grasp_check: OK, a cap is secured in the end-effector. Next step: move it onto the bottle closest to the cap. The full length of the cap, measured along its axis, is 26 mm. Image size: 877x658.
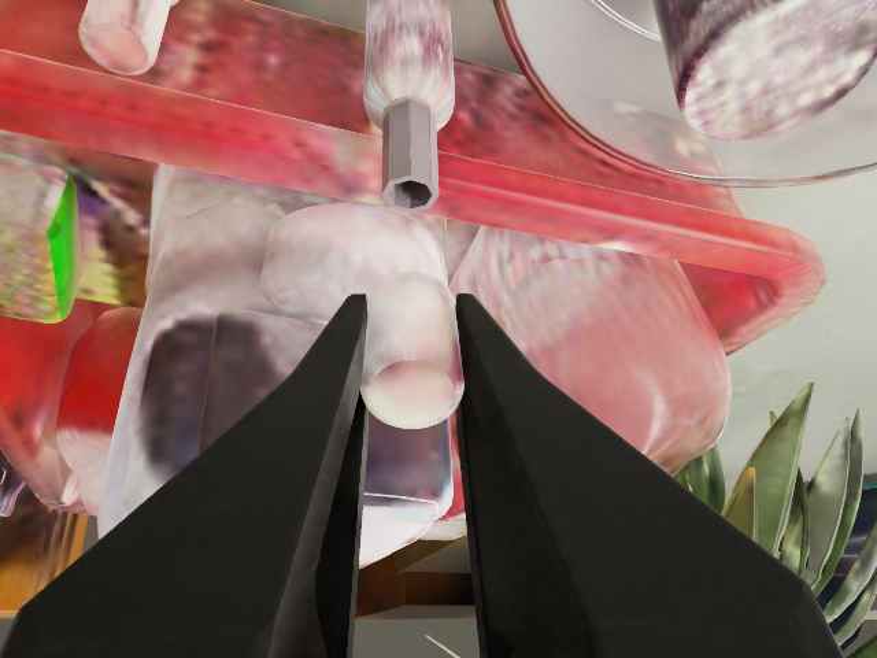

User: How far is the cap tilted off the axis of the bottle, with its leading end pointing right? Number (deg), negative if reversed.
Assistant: 1
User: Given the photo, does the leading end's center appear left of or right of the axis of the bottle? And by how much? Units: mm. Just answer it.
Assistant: 0 mm
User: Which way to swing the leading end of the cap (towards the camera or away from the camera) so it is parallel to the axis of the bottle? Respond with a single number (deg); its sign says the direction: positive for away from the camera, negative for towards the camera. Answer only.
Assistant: -28
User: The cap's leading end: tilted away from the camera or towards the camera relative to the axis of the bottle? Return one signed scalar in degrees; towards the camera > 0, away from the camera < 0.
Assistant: -28
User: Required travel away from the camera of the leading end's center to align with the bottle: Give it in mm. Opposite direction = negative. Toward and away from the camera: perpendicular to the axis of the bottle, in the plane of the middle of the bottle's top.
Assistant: 5
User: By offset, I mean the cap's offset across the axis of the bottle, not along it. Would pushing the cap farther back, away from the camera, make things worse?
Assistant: No
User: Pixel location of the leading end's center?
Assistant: (412, 307)
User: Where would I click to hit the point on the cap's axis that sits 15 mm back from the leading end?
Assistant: (412, 353)
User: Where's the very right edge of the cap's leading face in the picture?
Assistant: (456, 306)
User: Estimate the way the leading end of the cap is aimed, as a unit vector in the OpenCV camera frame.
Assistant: [-0.03, -0.56, 0.83]
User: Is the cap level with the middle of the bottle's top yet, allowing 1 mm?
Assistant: No
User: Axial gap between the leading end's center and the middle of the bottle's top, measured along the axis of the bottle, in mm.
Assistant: 32 mm
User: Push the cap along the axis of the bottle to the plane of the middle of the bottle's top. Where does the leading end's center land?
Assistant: (411, 179)
